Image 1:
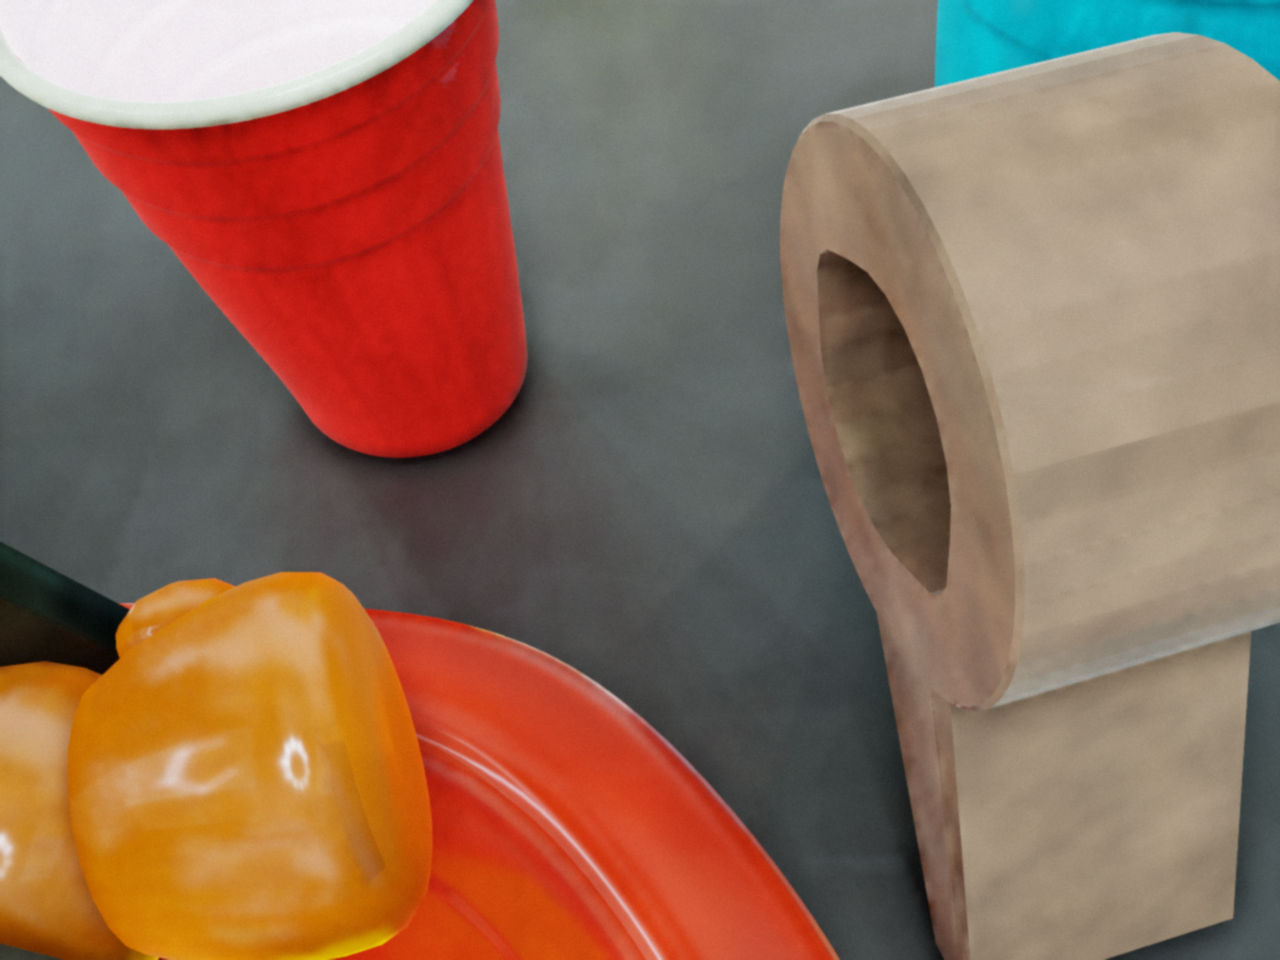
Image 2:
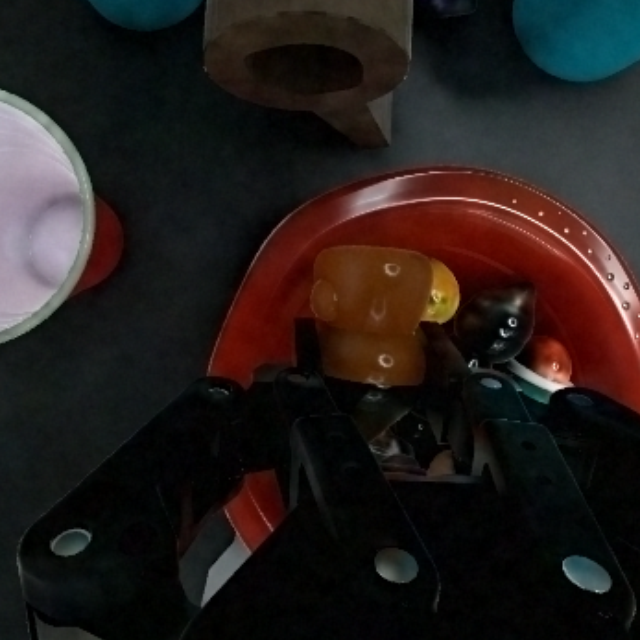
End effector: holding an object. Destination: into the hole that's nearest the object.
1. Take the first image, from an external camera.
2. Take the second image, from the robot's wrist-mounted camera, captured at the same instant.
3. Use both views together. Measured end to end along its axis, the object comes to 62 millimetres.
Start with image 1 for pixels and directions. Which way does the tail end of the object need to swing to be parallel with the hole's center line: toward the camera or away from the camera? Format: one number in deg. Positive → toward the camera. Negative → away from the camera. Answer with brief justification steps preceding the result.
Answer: Leading end at (399, 731)
30 mm back along its center line: (85, 826)
If it were straight, that would be at (79, 822)
The difference has a component of 4.7 px away from the camera
At about 4.1 px/mm, that's 4.7 / 4.1 = 1.1 mm
Its tail end leans asin(1.1 / 30) = 2° that way, so its leading end points toward the camera
Final answer: 2
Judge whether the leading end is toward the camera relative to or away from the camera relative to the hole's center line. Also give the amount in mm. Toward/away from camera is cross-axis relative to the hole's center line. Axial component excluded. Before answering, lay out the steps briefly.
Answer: Image 1: leading end at (399, 731), hole at (877, 419)
Image 2: leading end at (372, 247), hole at (304, 71)
Let g be the gap along the axis, d the offset away from image 1's camera, and s the offset downward in image 1
s ≈ 17.9 mm
In image 1 it looks 50.4 mm out along the axis: 0.96 g + 0.29 d - 0.02 s = 50.4
In image 2 it looks 24.4 mm across the axis (right is positive): -0.59 d + 0.8 s = 24.4
Solving: g = 58.0 mm, d = -17.1 mm
Final answer: 17.1 mm toward
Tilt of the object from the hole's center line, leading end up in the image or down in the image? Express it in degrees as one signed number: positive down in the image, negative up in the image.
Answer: -1
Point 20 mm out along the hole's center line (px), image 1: (708, 464)
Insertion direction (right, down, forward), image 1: [0.96, -0.26, 0.11]
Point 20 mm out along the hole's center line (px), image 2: (301, 130)
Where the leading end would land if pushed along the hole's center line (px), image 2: (380, 70)
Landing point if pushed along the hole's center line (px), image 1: (973, 569)
